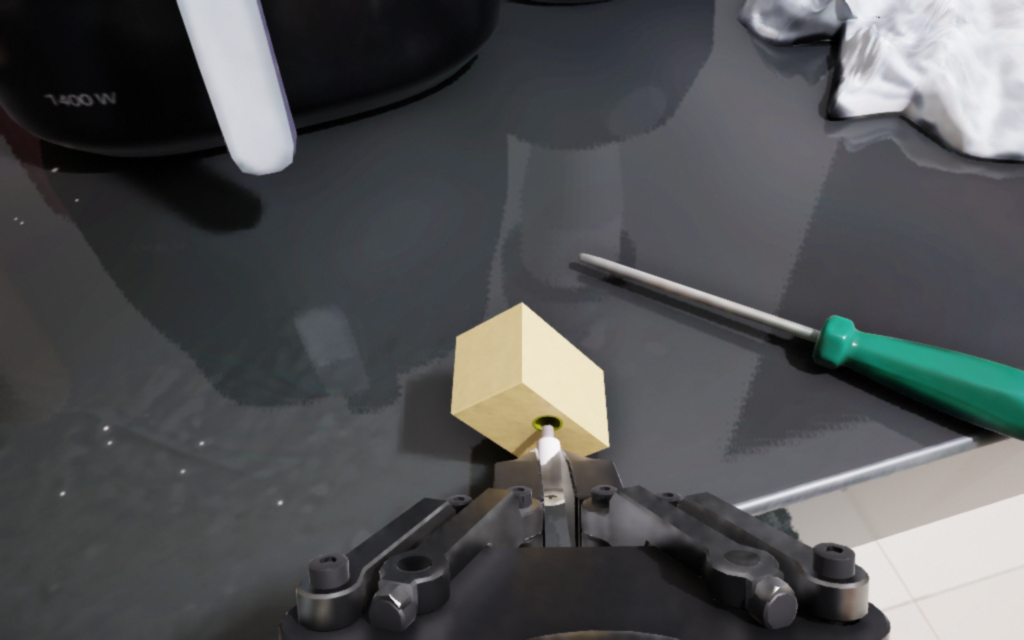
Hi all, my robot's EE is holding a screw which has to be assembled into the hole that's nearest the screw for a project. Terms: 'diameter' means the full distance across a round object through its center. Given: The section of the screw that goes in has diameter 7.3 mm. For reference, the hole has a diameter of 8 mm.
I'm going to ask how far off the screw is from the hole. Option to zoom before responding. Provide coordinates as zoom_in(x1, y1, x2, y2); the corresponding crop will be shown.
zoom_in(470, 380, 620, 530)
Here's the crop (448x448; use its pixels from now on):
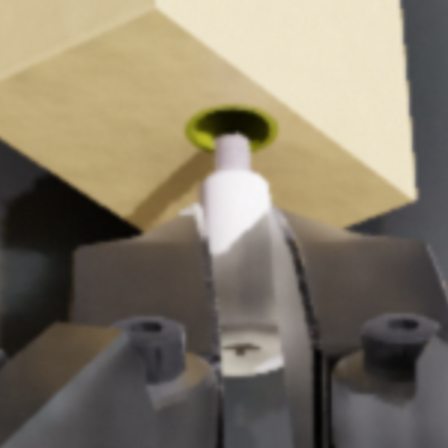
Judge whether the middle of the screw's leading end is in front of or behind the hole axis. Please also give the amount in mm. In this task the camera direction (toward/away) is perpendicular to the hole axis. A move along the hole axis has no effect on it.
Behind, 1 mm
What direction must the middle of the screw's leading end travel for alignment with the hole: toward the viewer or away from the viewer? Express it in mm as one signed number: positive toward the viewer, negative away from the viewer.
1
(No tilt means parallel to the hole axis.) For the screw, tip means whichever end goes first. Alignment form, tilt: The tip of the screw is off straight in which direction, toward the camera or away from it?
The tip is off straight by 5° toward the camera.
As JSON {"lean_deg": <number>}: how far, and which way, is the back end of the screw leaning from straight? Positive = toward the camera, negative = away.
{"lean_deg": -5}
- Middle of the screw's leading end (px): (231, 139)
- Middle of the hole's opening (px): (231, 130)
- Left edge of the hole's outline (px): (192, 131)
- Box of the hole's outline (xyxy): [192, 108, 270, 151]
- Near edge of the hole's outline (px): (231, 108)
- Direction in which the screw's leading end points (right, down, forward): [-0.01, -0.81, 0.58]
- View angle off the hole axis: 57°
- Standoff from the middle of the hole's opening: 1 mm
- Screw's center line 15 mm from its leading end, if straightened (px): (234, 268)
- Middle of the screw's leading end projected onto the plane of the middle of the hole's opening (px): (231, 134)
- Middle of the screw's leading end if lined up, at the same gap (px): (231, 135)
